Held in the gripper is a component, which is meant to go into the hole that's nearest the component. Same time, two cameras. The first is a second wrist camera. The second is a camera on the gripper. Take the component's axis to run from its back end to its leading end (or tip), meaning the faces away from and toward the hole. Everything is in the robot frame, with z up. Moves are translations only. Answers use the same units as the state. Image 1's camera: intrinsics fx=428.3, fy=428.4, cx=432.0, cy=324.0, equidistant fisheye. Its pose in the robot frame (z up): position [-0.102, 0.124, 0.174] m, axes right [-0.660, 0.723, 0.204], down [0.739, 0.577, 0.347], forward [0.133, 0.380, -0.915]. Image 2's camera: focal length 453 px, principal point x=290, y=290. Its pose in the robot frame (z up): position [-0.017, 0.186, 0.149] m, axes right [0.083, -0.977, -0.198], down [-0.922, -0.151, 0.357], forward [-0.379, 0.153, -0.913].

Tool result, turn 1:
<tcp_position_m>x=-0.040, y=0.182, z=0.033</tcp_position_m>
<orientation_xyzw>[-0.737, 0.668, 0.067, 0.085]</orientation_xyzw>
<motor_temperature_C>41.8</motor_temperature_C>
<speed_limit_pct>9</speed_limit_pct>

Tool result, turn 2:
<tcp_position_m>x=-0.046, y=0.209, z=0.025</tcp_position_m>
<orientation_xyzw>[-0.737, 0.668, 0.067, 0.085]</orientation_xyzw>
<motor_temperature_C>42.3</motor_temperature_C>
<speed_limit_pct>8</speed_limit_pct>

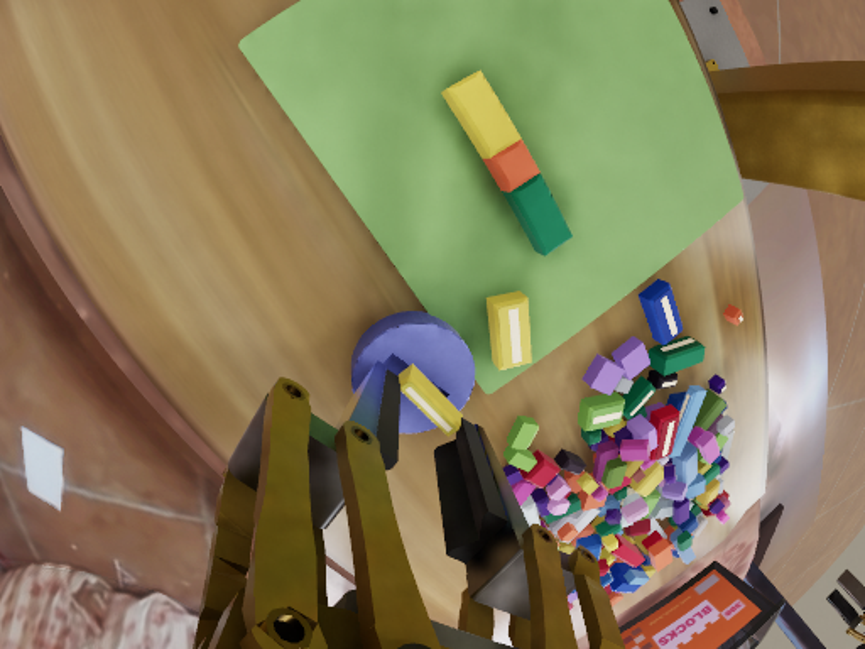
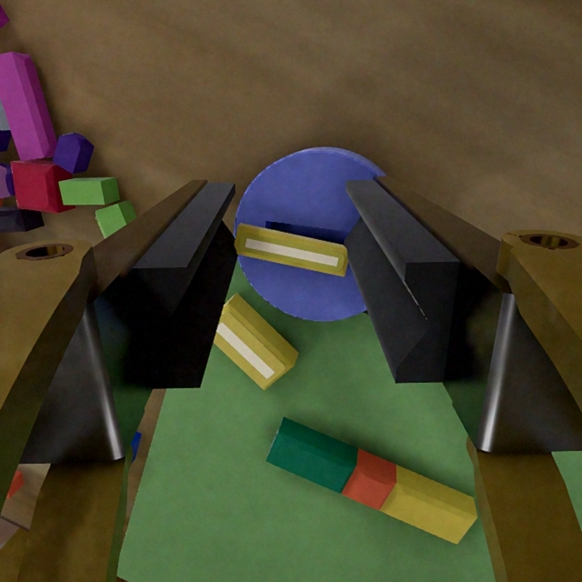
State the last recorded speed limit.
8%

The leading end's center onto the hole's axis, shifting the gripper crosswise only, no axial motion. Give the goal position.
x=-0.045, y=0.202, z=0.025
